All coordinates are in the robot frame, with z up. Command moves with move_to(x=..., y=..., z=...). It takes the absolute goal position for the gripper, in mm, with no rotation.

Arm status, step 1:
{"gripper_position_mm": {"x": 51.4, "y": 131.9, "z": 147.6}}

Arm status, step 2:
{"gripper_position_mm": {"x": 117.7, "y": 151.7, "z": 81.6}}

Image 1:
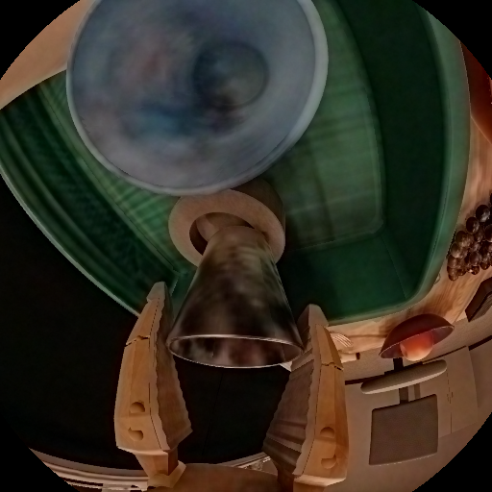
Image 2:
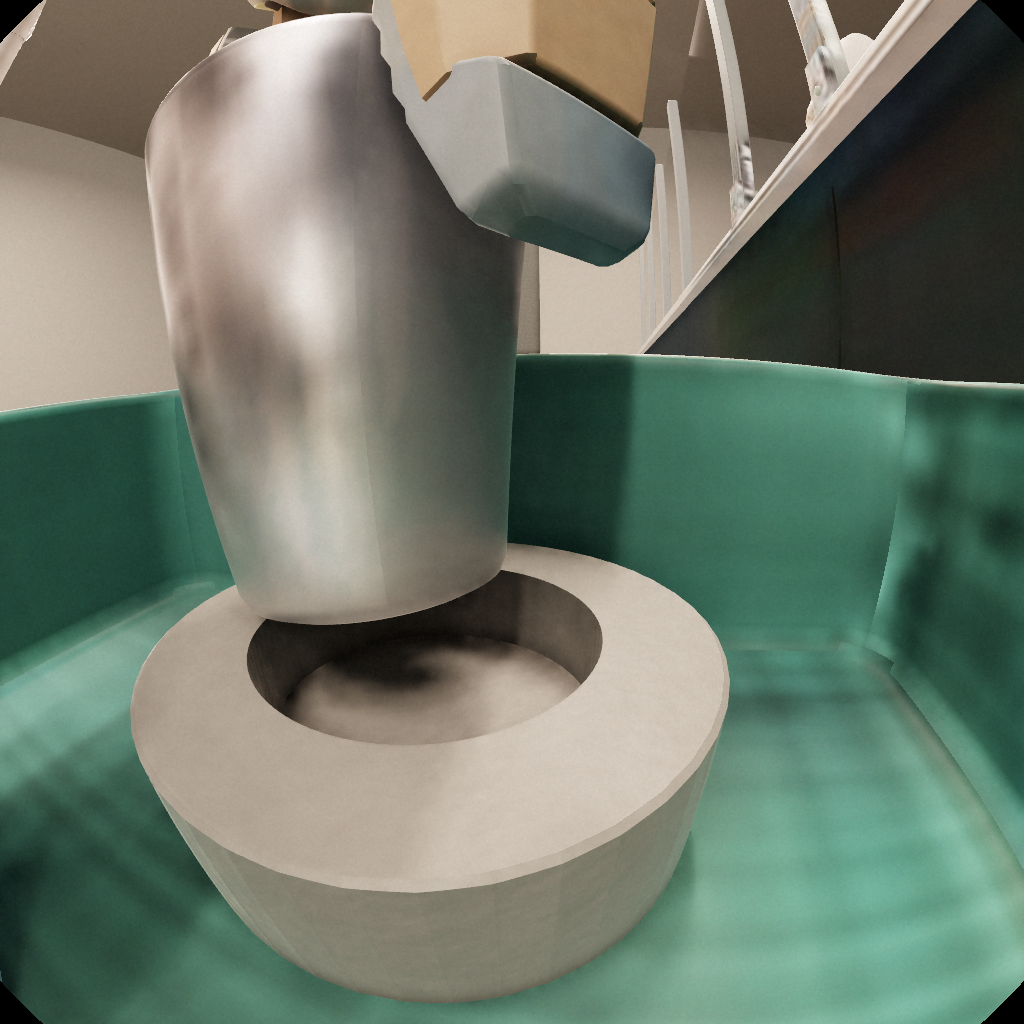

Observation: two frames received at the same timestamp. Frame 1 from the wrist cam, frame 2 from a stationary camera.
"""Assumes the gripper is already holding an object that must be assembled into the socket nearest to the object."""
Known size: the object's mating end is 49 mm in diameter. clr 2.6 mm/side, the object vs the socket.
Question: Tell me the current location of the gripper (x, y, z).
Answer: {"x": 117.7, "y": 151.7, "z": 81.6}
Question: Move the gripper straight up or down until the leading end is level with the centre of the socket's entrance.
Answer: move_to(x=117.7, y=151.7, z=77.3)
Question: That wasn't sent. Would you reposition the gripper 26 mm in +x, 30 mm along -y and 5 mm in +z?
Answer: move_to(x=143.7, y=121.7, z=86.6)
